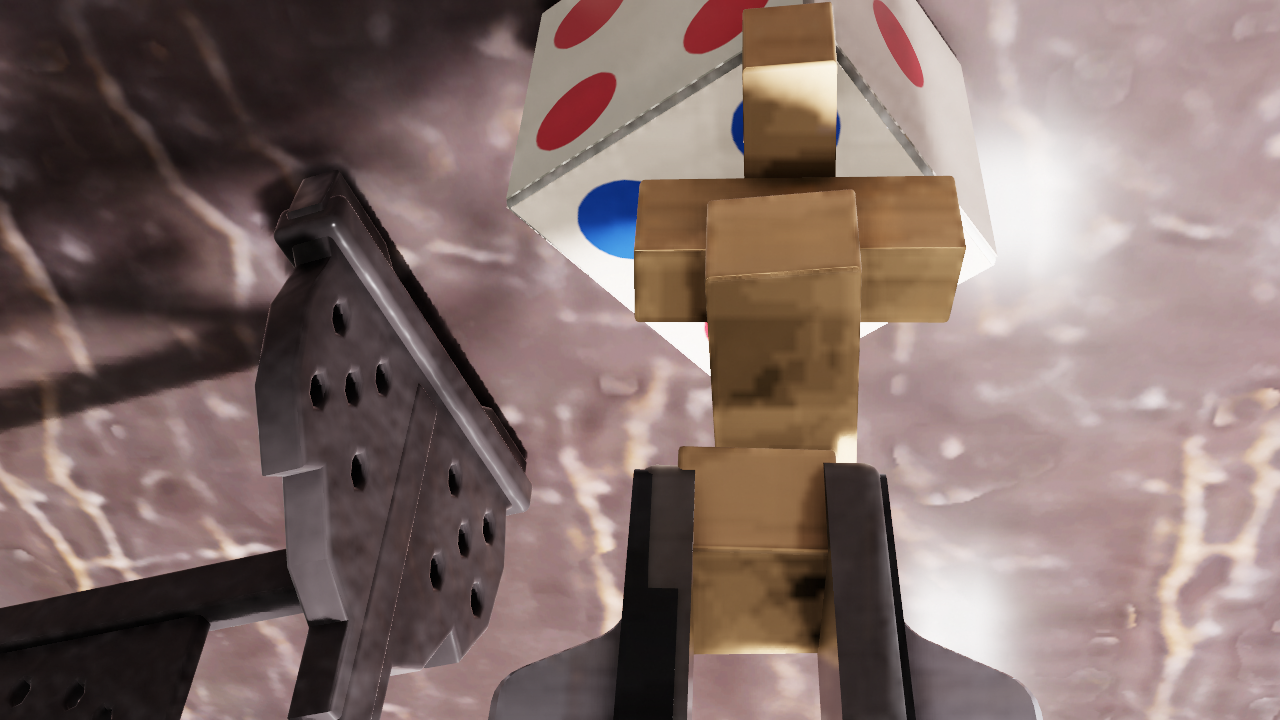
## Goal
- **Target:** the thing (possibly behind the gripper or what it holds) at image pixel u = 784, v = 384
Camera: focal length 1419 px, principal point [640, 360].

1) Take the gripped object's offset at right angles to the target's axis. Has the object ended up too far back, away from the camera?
Yes

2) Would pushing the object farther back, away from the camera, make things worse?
Yes

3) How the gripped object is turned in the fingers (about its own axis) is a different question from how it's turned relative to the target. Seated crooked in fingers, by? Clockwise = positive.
-3°

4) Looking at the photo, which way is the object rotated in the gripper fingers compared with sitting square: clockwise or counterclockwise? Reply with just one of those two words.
counterclockwise

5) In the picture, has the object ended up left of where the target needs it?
Yes
